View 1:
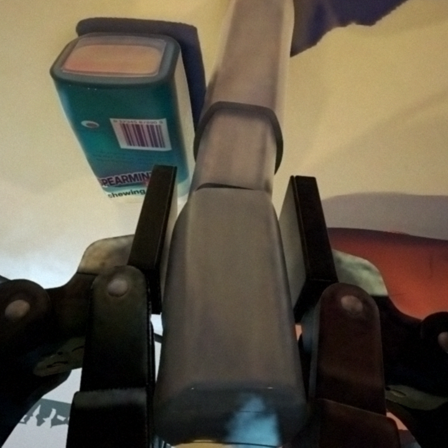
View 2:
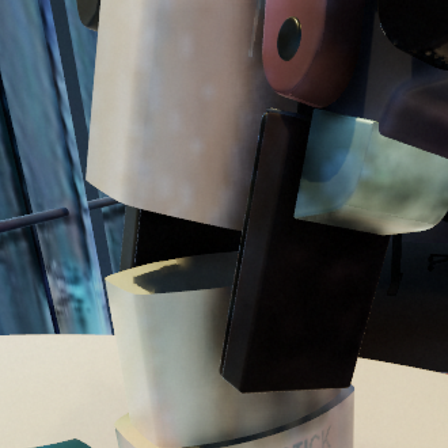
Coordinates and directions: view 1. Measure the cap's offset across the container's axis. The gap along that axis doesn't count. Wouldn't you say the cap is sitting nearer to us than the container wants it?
Yes

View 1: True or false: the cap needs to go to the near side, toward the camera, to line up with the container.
False

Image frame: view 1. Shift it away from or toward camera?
Away

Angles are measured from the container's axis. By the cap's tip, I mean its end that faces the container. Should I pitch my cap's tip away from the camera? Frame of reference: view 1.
No.

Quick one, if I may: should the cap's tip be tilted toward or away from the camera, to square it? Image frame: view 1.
Toward

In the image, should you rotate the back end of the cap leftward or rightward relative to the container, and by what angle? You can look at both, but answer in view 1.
Leftward, 8°
